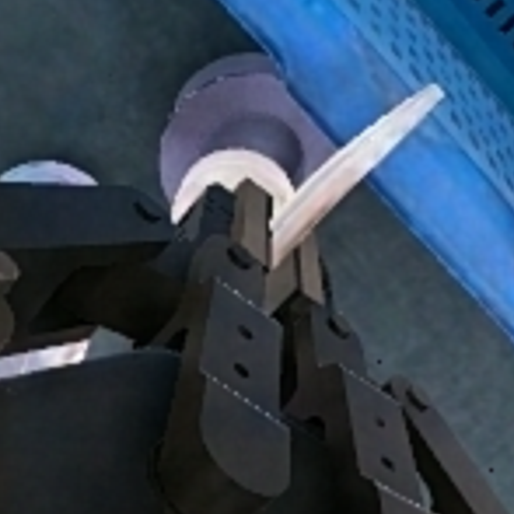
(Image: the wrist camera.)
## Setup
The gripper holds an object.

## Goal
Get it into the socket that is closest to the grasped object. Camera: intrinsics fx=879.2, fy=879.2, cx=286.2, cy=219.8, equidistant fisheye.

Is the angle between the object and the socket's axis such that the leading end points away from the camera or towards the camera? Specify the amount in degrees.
Hard to tell from this view: probably between 23° towards and 5° away. A closer look or another angle would help.
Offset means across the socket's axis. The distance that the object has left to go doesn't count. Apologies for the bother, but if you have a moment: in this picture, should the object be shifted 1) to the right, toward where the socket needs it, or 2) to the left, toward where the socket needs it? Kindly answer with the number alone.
1
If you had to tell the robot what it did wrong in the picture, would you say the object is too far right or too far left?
I'd say it's too far left.
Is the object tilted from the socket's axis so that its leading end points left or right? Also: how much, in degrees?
Hard to tell from this view: somewhere between 8° left and 20° right. I'd look again from closer, or from another side.
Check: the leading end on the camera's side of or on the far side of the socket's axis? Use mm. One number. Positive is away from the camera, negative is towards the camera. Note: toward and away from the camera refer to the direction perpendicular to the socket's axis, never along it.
1
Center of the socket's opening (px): (250, 164)
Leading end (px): (237, 202)
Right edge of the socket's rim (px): (305, 166)
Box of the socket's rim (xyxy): [195, 111, 305, 216]
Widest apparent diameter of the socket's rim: 110 px
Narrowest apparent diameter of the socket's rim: 104 px
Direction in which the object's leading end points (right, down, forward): [0.03, -0.41, 0.91]
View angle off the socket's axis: 16°
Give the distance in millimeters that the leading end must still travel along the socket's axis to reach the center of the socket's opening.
Unclear from this far: probably 19 to 46 mm. A closer look would settle it.
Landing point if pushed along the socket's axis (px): (238, 167)
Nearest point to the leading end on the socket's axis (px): (250, 198)
